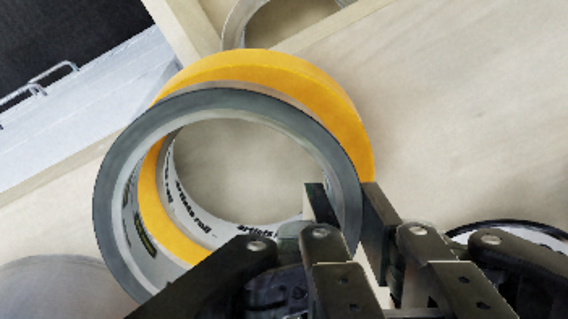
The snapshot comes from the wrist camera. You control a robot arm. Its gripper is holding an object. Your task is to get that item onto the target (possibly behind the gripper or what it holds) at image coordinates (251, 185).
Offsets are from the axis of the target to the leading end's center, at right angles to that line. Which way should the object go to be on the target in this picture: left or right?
right
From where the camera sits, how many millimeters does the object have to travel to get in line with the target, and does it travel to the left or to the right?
7.3 mm, to the right
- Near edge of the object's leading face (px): (242, 78)
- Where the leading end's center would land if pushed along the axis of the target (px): (235, 180)
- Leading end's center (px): (232, 197)
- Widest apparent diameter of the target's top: 249 px
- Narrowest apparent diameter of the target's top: 215 px
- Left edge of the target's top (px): (125, 174)
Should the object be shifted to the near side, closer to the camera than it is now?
No
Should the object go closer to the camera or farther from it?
Farther
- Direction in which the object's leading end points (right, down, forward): [-0.06, -0.29, 0.95]
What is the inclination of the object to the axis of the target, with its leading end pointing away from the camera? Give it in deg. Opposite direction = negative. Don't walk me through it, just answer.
10
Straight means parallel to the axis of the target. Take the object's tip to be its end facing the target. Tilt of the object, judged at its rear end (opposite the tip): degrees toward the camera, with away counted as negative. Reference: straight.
10°
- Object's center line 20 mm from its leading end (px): (230, 218)
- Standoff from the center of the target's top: 14.2 mm
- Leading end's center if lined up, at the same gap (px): (250, 202)
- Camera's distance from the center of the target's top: 19.7 cm
